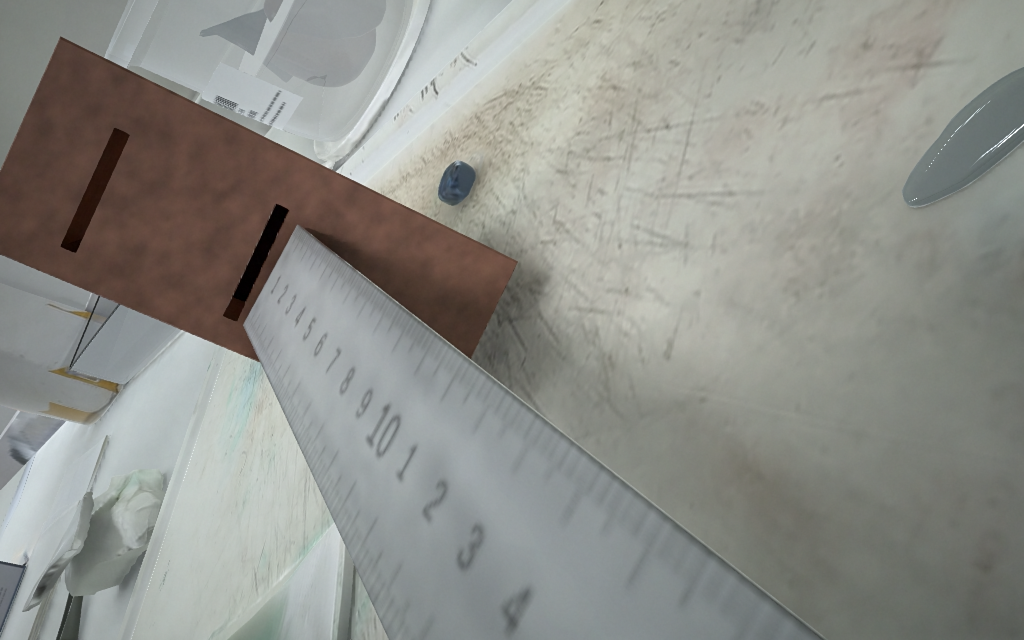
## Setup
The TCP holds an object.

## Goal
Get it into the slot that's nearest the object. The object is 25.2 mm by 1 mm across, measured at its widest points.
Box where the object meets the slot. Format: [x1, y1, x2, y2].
[80, 110, 370, 400]
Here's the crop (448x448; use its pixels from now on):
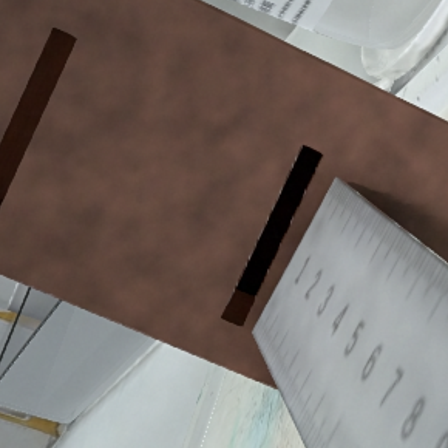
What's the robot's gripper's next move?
Swing the object's back end 9.2° left and 3.8° toward the top of the picture, pivoting on its leading end. Twist it 3.3° counterclockwise, as seen from its back end. Shift the object 3.3 mm left and 2.7 mm toward the top of the picture. Then guide it straight in.
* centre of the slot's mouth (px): (271, 236)
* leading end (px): (296, 256)
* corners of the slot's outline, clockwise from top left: (301, 143), (323, 154), (242, 327), (220, 318)
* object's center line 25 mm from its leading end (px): (323, 292)
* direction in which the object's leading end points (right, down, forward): [-0.38, -0.23, 0.90]
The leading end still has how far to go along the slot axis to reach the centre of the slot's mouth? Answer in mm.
Unclear when looking along the axis: probably 0 to 15 mm. A side view would settle it.
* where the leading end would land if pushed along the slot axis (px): (297, 254)
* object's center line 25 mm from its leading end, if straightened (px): (289, 280)
